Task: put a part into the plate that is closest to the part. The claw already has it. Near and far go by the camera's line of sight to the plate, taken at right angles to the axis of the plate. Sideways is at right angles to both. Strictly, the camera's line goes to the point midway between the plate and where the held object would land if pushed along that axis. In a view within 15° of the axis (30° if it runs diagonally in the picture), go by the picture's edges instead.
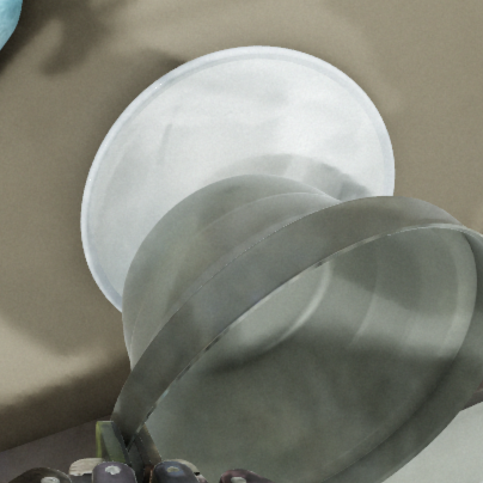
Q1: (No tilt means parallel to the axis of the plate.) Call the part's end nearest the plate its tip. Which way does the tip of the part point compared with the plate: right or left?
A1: Left

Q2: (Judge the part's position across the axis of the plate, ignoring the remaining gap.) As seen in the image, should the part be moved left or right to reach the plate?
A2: Right

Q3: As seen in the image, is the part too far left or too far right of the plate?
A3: Too far left

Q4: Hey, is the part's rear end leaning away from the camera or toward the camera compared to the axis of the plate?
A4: Toward

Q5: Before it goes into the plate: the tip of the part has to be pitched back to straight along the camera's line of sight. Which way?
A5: Toward the lens

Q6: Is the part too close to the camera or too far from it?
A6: Too far

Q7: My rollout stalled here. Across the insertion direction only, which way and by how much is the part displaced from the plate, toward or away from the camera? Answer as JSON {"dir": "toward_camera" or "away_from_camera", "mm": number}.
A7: {"dir": "away_from_camera", "mm": 21.3}
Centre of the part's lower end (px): (234, 283)
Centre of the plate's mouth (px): (257, 219)
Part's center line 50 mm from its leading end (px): (276, 338)
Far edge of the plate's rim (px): (305, 308)
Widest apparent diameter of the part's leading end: 225 px
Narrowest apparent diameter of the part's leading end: 168 px
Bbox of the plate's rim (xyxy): [90, 55, 390, 334]
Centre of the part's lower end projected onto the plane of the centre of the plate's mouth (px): (226, 269)
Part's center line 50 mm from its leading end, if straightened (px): (268, 346)
